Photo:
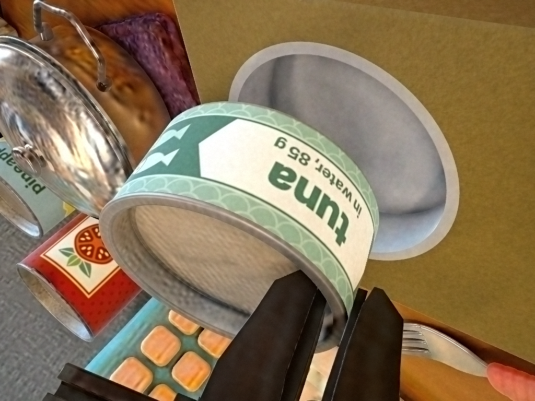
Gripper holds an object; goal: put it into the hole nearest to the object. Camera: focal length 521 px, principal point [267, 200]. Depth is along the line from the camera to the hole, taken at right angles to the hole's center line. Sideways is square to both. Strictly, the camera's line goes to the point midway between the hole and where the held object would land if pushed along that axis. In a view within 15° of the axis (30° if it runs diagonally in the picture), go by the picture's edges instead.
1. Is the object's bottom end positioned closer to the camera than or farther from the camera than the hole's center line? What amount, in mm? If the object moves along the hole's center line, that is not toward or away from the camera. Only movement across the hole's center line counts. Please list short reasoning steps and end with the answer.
Leading end at [266, 191], hole at [330, 163]
Gap along the axis ≈ 18.5 mm
Pushed straight in, it lands at [302, 153]
Its miss has a component of 11.2 px farther from the camera
Scale that way ≈ 2.18 px/mm
Offset = 11.2 / 2.18 = 5.1 mm
Answer: 5.1 mm farther

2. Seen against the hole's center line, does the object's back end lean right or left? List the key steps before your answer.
Leading end at [266, 191]
30 mm back along its center line: [220, 280]
If it were straight, that would be at [196, 265]
The difference has a component of 28.3 px right
At about 4.06 px/mm, that's 28.3 / 4.06 = 7.0 mm
Its back end leans asin(7.0 / 30) = 13° that way, so its leading end points left
Answer: Right
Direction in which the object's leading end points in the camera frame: [0.38, -0.74, 0.56]
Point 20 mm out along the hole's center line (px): [292, 207]
